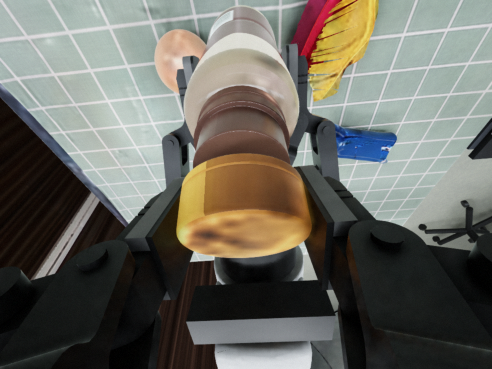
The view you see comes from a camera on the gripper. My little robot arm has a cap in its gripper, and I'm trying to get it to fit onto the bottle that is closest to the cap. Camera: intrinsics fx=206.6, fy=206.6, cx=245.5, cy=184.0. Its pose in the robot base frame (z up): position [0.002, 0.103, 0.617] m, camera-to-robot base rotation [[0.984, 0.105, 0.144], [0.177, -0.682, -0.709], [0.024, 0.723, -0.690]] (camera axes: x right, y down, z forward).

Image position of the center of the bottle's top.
(241, 172)
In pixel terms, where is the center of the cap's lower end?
(242, 193)
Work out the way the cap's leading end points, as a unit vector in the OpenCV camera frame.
[-0.05, -0.82, 0.56]
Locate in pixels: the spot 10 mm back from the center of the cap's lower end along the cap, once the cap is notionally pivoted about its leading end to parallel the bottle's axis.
(243, 218)
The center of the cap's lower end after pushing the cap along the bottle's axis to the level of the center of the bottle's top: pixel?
(242, 177)
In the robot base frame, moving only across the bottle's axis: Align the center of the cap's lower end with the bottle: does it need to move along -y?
no
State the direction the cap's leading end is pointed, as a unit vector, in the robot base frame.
[-0.05, 0.15, -0.99]
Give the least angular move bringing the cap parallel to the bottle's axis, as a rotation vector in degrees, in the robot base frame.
[-9, -3, 0]
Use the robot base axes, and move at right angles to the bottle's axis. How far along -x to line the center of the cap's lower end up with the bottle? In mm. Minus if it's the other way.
0.6
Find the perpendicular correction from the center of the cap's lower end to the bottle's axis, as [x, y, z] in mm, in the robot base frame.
[-0.6, 2.1, 0.0]
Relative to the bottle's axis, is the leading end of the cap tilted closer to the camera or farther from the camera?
closer
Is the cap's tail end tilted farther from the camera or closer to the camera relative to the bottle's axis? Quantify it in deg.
9° farther
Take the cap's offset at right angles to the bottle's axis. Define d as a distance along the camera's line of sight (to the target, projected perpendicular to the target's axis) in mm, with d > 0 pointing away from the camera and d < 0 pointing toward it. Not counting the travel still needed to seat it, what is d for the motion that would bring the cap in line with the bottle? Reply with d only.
-2.2
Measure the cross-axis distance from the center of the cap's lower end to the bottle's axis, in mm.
2.2
